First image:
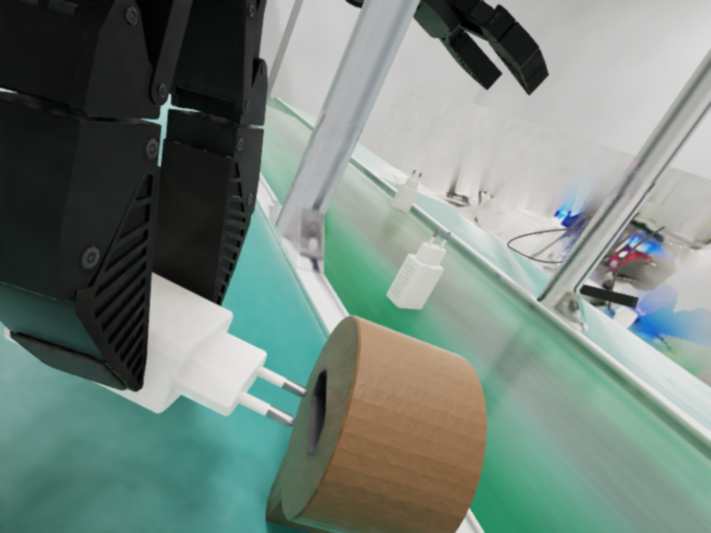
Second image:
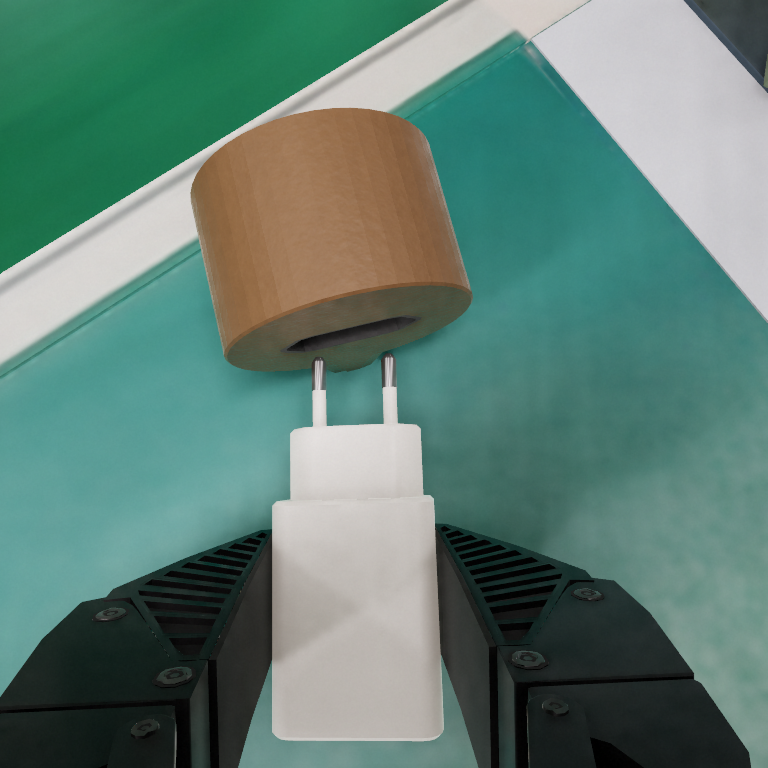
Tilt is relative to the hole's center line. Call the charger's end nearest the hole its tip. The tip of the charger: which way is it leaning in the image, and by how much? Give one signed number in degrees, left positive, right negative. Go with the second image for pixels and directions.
-12°
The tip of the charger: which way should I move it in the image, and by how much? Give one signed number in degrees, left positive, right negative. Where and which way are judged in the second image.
12°
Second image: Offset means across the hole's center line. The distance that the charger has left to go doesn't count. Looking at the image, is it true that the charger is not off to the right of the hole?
Yes
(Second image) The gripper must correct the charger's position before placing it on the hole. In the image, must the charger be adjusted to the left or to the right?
To the right
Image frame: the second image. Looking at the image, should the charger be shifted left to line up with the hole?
No
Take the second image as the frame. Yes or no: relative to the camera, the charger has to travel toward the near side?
Yes
